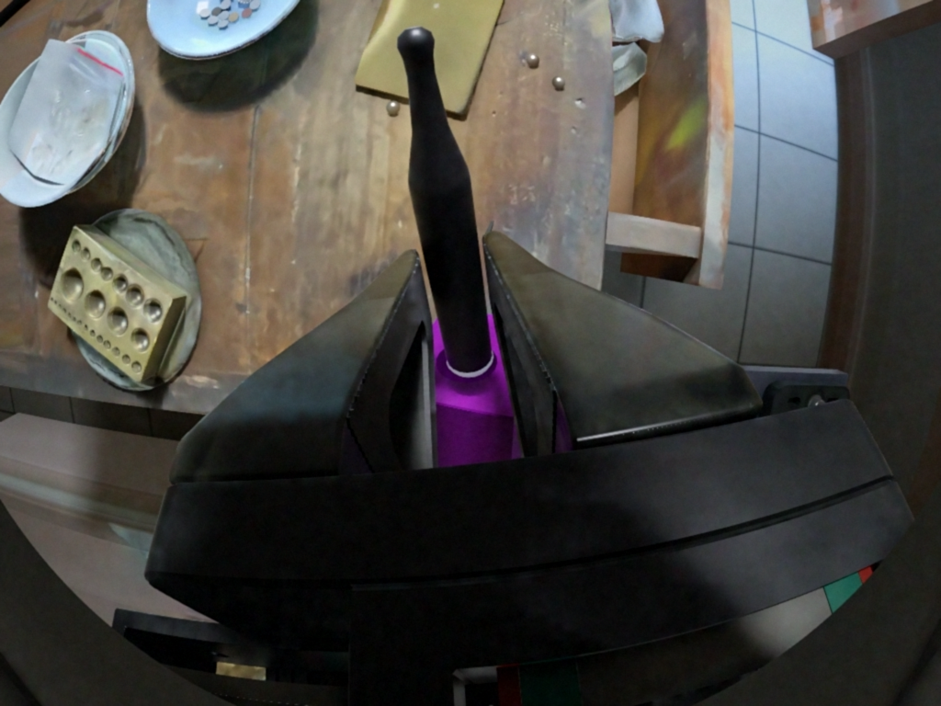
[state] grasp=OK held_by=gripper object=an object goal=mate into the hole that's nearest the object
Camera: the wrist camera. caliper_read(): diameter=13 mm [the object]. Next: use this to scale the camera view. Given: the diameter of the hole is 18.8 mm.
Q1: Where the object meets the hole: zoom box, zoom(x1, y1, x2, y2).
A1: zoom(330, 180, 600, 450)
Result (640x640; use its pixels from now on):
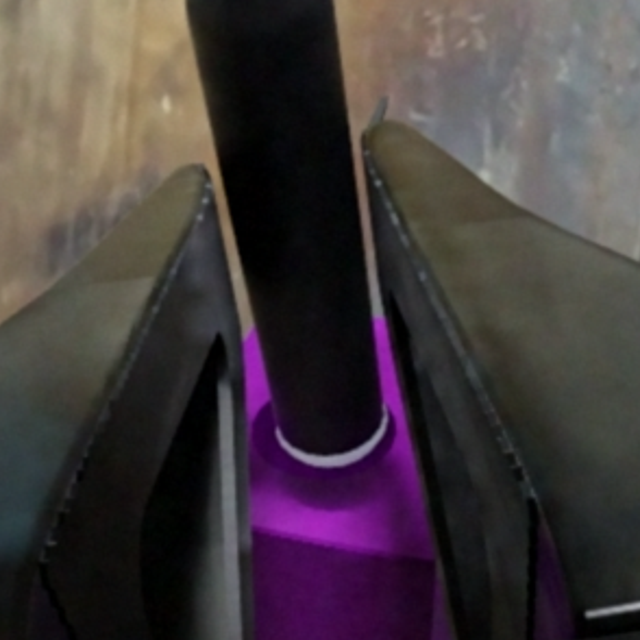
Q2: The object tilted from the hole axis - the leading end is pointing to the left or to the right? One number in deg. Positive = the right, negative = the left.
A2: 5
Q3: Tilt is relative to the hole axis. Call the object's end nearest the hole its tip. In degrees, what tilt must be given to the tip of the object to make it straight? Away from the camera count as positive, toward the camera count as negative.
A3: -7°
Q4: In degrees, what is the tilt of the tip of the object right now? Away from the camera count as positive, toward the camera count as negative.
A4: +7°
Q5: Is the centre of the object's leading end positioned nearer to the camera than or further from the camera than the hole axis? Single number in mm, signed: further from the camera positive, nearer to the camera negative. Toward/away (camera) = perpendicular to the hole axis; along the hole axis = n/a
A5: -10
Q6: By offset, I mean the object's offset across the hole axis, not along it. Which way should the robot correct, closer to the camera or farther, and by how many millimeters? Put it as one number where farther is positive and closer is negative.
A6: +10 mm
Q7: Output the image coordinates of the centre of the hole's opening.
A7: (323, 428)
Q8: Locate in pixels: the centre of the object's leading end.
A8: (333, 433)
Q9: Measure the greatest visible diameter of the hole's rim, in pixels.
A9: 146 px
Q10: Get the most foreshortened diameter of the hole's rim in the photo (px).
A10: 97 px
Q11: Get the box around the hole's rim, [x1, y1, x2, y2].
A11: [251, 381, 396, 479]
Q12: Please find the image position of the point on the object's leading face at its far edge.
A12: (331, 396)
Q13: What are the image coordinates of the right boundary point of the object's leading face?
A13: (384, 428)
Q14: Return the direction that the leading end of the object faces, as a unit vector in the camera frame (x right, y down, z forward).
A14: [0.11, 0.66, 0.74]
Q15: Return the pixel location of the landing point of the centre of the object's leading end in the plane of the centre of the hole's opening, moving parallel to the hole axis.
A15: (335, 480)
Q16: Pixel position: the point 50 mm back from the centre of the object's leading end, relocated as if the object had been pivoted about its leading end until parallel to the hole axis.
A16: (321, 36)
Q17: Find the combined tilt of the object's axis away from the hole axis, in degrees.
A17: 9 degrees
